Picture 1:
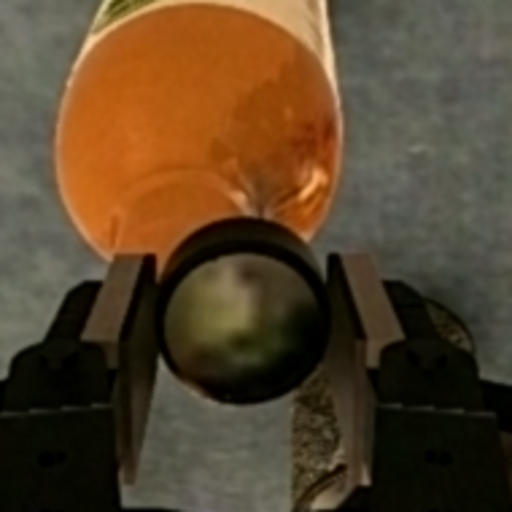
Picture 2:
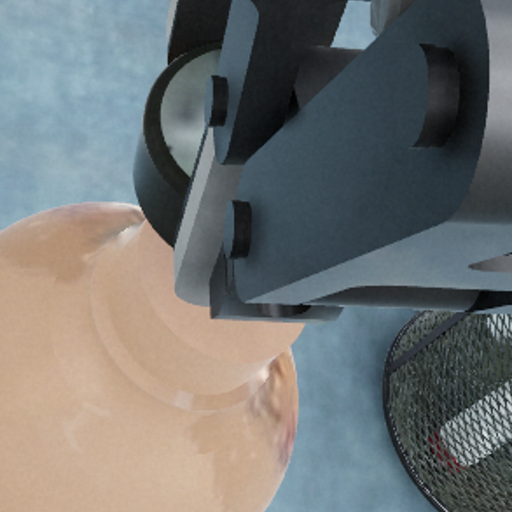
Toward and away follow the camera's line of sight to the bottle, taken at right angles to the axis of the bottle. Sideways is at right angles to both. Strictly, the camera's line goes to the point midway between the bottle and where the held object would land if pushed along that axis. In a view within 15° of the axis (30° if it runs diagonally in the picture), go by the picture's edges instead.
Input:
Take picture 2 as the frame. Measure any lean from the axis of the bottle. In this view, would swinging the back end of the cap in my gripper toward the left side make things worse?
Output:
Yes
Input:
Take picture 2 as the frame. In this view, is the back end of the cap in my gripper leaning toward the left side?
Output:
Yes
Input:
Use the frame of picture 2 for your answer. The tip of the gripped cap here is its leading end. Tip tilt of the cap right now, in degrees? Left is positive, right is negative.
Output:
-13°
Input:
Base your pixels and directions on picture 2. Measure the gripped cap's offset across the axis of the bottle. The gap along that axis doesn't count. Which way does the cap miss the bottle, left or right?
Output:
left
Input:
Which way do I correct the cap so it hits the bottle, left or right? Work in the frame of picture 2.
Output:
right
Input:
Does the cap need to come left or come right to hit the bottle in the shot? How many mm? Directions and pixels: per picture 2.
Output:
Right, 7 mm
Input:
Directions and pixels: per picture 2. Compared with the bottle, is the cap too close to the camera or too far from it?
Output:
Too far
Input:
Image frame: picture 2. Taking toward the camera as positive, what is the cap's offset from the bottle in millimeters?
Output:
-9 mm
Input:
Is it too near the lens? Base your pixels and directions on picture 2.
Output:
No
